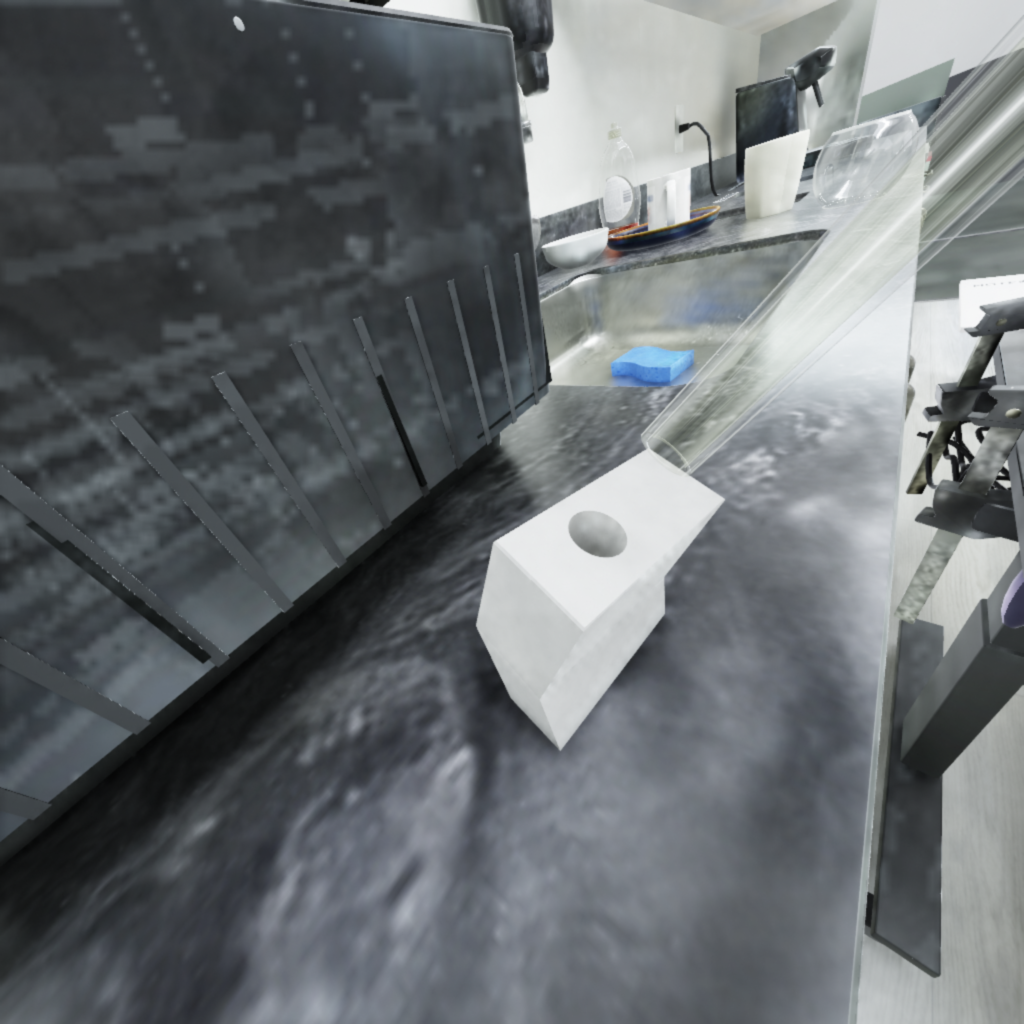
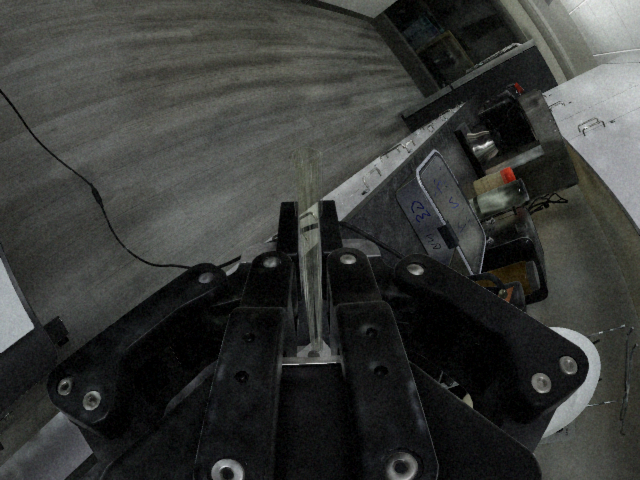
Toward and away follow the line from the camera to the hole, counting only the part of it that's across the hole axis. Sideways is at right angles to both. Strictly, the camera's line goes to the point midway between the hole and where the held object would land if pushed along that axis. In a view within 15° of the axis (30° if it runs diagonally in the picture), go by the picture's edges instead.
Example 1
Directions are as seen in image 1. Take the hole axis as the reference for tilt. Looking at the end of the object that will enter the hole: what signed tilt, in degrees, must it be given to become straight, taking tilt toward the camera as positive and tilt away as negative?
-10°
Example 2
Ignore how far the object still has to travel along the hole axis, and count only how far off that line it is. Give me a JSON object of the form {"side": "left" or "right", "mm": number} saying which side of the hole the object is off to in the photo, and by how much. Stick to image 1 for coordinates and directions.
{"side": "right", "mm": 4.0}
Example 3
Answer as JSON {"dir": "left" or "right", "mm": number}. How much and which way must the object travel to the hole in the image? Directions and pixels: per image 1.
{"dir": "left", "mm": 4.0}
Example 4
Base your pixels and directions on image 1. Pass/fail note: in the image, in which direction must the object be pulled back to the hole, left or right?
Left
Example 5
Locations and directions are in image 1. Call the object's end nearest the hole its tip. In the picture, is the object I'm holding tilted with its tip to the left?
Yes
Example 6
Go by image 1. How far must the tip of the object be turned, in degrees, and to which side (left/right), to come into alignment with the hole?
16 degrees, right
